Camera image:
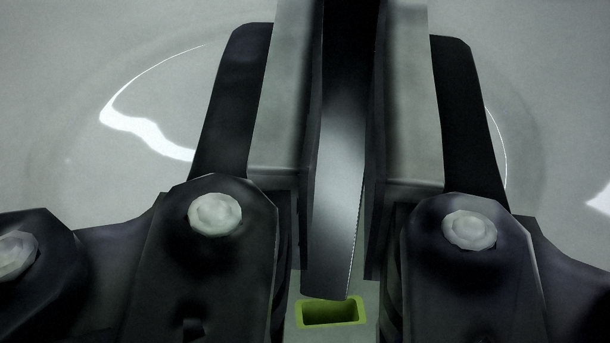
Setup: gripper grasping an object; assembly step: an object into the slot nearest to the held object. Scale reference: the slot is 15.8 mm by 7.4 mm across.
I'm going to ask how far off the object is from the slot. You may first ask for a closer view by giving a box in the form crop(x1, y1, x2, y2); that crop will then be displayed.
crop(170, 123, 390, 343)
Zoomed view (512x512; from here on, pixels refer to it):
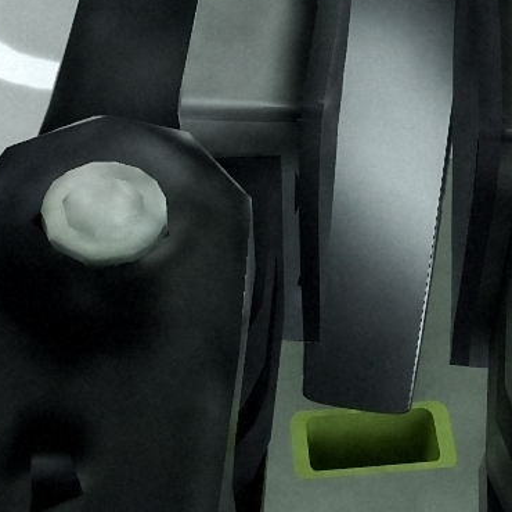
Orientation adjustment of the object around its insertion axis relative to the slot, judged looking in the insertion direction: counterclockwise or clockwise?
counterclockwise
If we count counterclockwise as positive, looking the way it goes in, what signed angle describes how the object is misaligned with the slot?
-14°
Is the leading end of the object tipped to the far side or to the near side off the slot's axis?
Near side
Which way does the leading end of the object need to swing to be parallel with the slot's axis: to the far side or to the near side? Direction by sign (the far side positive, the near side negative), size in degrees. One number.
+4
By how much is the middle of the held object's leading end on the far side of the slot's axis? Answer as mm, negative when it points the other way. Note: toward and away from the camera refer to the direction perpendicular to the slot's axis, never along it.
-9.5
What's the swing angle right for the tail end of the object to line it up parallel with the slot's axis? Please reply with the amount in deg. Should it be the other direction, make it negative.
-1
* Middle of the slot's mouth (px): (372, 438)
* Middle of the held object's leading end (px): (357, 397)
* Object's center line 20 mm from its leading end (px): (369, 265)
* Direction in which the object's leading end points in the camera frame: [-0.03, 0.76, 0.65]
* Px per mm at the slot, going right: 8.3
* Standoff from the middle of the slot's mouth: 23.7 mm
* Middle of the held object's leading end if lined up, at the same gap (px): (381, 323)
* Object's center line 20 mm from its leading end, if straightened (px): (364, 277)
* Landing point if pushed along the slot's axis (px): (350, 509)
